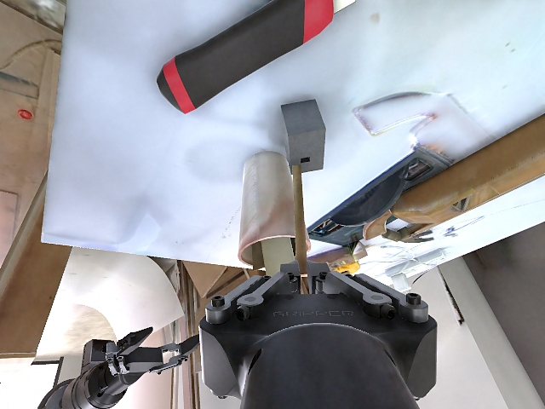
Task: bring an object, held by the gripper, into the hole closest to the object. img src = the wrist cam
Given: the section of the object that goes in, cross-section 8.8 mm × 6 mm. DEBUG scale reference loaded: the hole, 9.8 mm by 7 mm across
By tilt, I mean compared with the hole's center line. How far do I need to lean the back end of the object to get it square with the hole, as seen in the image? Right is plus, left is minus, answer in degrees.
8°
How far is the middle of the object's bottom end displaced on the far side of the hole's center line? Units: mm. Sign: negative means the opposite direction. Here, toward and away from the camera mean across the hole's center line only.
-3.7
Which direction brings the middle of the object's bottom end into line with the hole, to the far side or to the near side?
far side
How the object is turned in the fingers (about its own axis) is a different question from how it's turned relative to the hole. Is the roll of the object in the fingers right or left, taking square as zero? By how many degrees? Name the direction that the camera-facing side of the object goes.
Can't tell exactly from this view: somewhere between 15 deg left and 27 deg right. I'd look again from closer, or from another side.
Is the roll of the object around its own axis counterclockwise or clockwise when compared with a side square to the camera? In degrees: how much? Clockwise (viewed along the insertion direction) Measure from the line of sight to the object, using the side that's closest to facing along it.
Unclear from this view: somewhere between 11 deg clockwise and 30 deg counterclockwise. I'd look again from closer, or from another side.
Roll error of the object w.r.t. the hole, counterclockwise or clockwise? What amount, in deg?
Hard to tell from this view: somewhere between 36 deg clockwise and 5 deg counterclockwise. I'd look again from closer, or from another side.
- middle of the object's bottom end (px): (296, 166)
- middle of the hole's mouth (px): (305, 160)
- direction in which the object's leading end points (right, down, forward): [0.00, -0.84, 0.55]
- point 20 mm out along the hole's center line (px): (309, 174)
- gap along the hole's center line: 8.9 mm
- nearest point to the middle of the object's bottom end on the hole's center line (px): (307, 166)
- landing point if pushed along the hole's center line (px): (294, 160)
